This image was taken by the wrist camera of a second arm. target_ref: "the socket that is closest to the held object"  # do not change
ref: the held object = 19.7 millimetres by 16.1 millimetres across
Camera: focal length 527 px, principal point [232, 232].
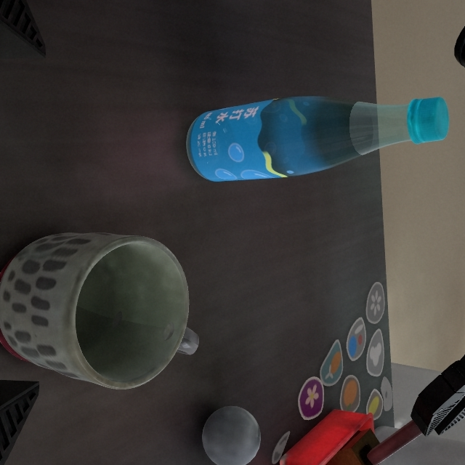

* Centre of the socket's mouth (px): [367, 454]
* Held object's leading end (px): [373, 457]
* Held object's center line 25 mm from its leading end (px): [386, 448]
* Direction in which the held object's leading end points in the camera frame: [-0.49, 0.68, 0.54]
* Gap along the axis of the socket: 4.1 mm
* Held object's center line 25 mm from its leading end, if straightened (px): [387, 454]
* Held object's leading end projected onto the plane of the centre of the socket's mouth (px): [371, 458]
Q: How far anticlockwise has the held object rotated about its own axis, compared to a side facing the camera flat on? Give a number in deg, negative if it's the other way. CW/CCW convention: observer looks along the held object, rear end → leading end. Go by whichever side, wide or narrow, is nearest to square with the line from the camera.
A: 9
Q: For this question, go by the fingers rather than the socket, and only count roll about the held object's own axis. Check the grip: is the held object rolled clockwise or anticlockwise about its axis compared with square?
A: Anticlockwise
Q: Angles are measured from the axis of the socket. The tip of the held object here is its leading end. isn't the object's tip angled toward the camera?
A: yes
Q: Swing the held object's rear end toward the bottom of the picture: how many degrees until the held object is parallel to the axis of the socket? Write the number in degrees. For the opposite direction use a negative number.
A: 15
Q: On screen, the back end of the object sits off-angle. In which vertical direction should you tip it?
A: Down
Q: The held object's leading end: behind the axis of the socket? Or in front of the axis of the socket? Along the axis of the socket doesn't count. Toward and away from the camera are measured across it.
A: Behind
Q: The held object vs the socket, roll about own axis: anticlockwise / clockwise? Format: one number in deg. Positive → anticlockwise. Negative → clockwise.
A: -1
